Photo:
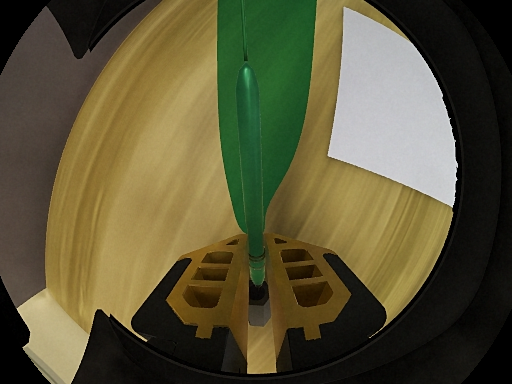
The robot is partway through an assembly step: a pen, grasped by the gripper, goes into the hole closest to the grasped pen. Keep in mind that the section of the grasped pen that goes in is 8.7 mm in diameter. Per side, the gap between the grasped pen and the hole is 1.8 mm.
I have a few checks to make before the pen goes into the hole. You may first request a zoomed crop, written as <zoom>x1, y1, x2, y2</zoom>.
<zoom>200, 240, 300, 340</zoom>
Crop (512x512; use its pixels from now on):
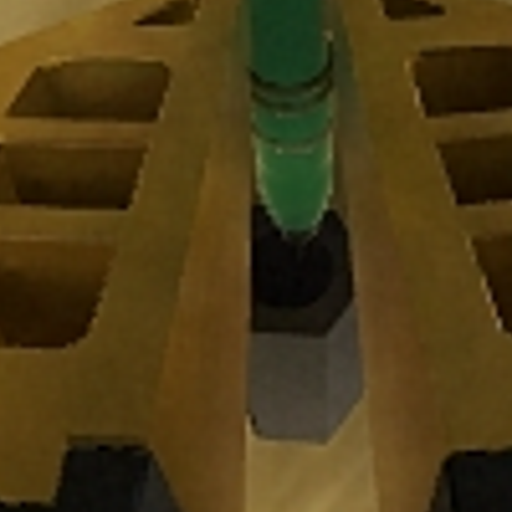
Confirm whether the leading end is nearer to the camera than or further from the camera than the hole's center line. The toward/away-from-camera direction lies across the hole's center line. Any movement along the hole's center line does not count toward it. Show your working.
Leading end at [299, 241], hole at [287, 268]
Gap along the axis ≈ 1.3 mm
Pushed straight in, it lands at [299, 245]
Its miss has a component of 21.8 px further from the camera
Scale that way ≈ 6.5 px/mm
Offset = 21.8 / 6.5 = 3.4 mm
So: Further
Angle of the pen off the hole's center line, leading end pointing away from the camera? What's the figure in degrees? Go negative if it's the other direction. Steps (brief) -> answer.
If it were straight, the pen would be seen about 28° from end-on
It's seen about 28° from end-on
Its tail end leans 28 - 28 = 0°
So: 0
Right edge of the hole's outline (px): [334, 265]
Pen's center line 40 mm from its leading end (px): [288, 60]
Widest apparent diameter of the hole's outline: 95 px
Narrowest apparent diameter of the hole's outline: 80 px
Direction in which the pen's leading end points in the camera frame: [0.04, 0.83, 0.56]
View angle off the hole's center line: 27°
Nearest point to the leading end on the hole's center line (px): [286, 264]
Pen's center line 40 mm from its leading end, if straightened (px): [288, 57]
